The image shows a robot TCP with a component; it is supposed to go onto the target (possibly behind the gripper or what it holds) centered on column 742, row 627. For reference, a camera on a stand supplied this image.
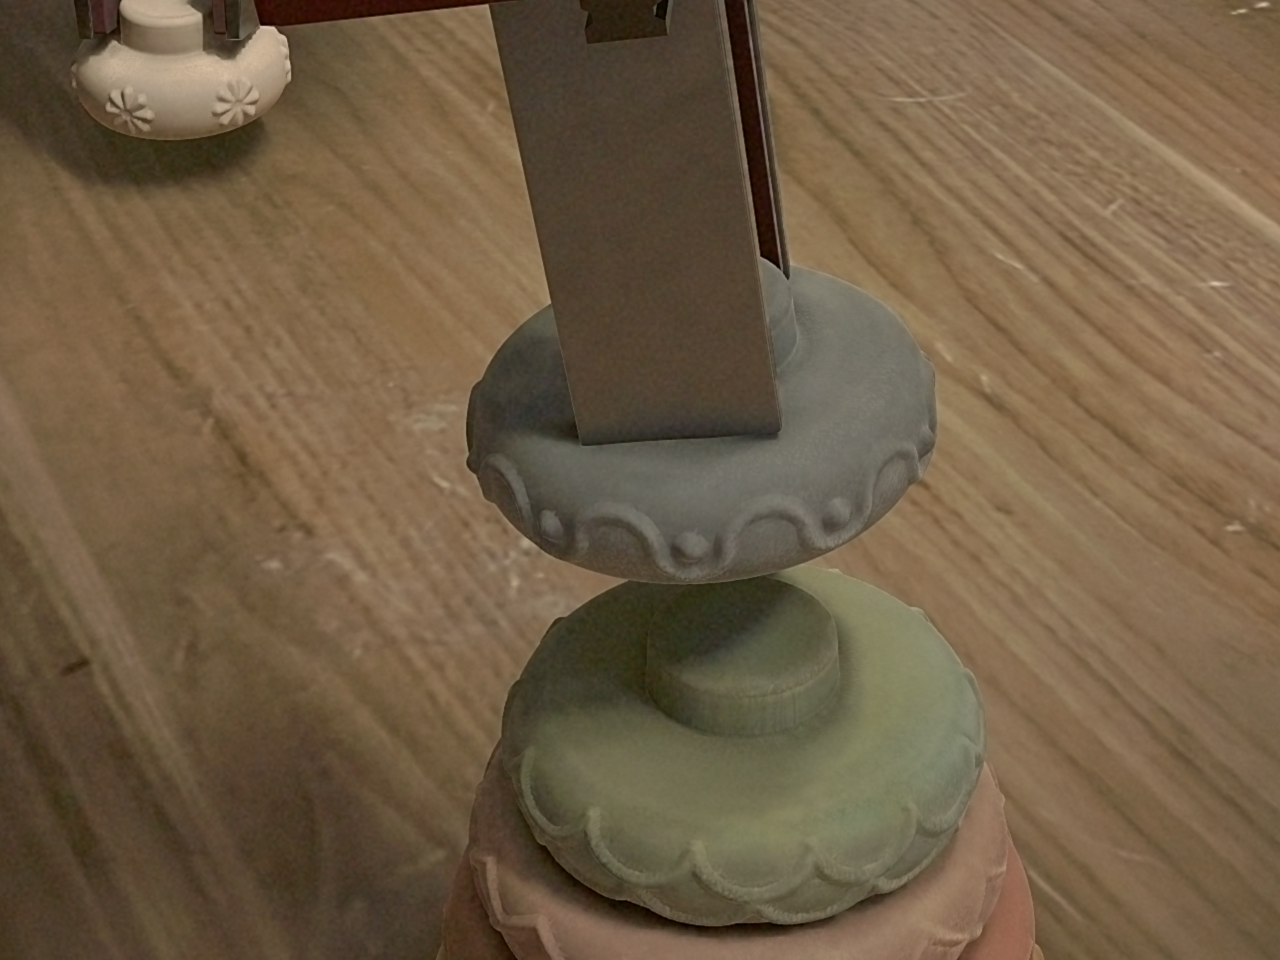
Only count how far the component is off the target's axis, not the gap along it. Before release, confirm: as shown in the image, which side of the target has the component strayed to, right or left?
Left
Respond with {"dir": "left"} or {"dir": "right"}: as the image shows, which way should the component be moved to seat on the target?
{"dir": "right"}
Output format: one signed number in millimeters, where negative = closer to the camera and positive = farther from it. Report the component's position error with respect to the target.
5.4
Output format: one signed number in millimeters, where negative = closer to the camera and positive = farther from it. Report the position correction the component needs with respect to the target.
-5.4
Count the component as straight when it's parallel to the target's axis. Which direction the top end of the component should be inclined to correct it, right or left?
It should be inclined to the right.
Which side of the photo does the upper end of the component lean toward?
The left.
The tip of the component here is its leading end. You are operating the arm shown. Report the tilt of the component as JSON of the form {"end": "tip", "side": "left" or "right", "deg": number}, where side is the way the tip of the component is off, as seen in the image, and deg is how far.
{"end": "tip", "side": "right", "deg": 4}
